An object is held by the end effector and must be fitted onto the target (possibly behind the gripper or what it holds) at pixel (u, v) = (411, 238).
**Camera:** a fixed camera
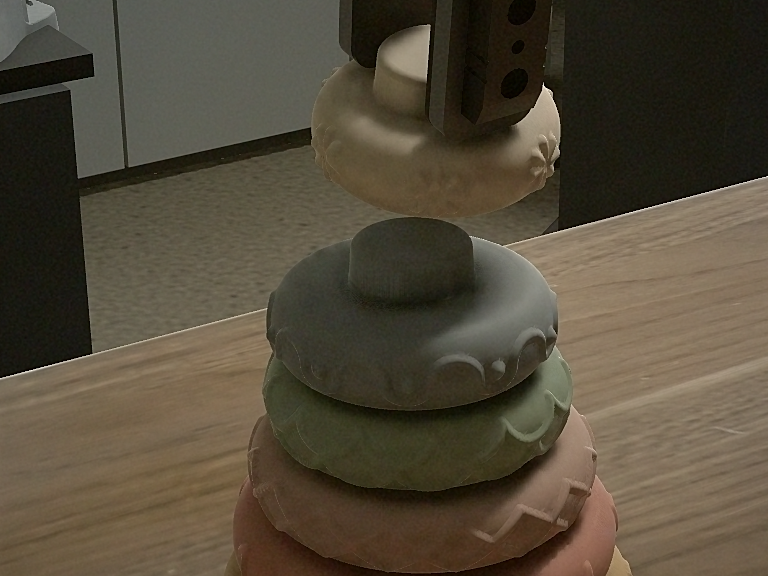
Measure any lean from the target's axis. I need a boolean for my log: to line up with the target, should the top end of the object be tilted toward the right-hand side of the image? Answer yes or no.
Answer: no
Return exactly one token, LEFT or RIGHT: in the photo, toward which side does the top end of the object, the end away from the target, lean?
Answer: RIGHT
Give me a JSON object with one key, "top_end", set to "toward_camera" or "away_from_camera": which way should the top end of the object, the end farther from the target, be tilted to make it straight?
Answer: {"top_end": "away_from_camera"}
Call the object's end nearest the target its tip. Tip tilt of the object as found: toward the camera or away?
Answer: As found, the tip is tilted 10° away from the camera.
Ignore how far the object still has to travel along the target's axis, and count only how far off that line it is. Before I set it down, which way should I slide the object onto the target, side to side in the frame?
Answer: Left
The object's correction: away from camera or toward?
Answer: Toward the camera.
